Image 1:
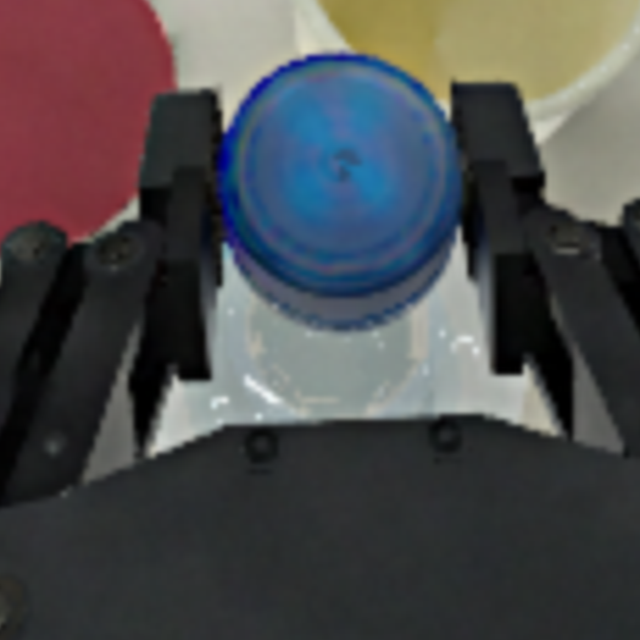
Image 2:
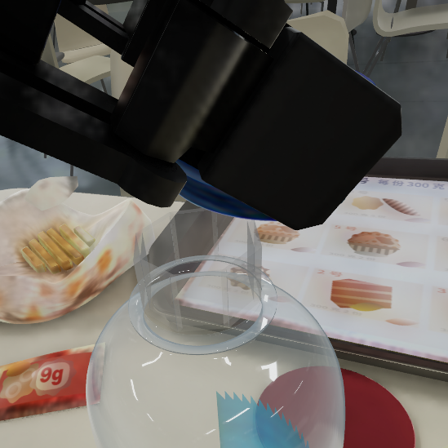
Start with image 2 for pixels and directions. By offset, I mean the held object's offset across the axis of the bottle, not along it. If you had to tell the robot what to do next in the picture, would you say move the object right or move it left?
I'd say move it left.
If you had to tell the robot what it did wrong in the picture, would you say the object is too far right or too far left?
I'd say it's too far right.
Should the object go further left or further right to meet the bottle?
left
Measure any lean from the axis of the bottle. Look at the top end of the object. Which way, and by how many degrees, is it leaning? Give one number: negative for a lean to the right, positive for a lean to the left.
-10°
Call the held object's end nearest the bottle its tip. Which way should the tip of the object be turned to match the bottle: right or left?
Right
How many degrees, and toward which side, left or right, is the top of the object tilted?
10 degrees, right
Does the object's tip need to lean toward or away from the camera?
It needs to lean away from the camera.
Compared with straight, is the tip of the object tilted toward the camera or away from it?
The tip is tilted 2° toward the camera.
